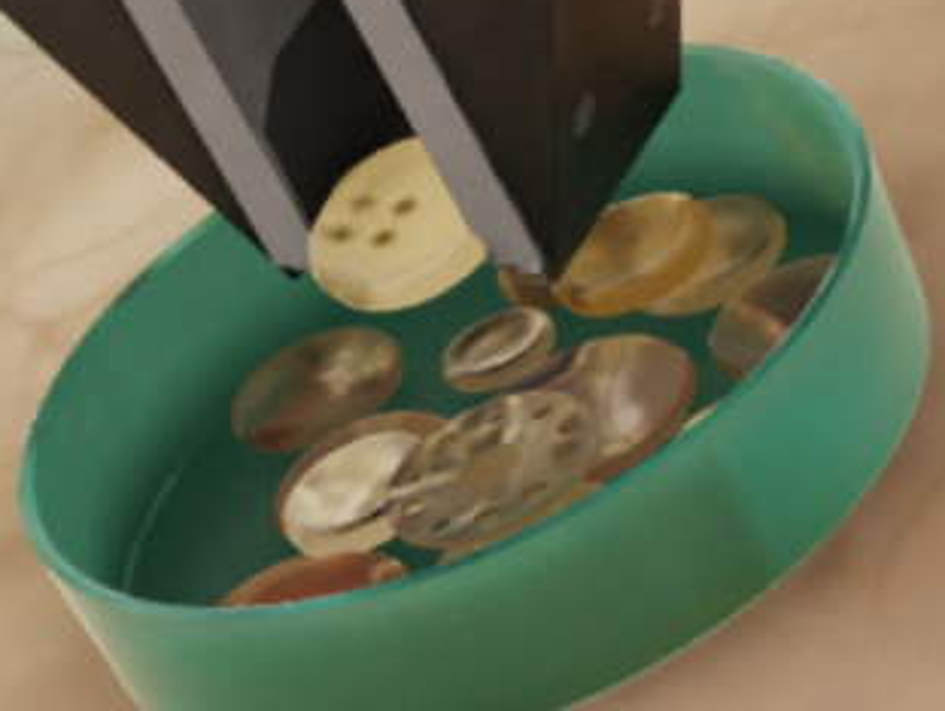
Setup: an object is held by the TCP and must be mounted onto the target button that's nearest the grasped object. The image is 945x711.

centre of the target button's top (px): [576, 406]
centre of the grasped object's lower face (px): [420, 237]
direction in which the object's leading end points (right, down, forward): [0.42, 0.64, 0.64]
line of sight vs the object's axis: 52°
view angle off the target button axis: 59°
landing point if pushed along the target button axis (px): [534, 469]
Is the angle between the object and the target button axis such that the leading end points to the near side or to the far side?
far side
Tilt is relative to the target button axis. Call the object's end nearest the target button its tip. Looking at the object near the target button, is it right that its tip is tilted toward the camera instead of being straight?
No
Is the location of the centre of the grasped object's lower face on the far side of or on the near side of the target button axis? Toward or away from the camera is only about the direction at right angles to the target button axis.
near side
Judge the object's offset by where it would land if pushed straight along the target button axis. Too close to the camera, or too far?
Too close.
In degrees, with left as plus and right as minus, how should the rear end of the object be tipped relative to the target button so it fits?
-8°
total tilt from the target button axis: 12°
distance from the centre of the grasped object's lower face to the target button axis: 9 mm
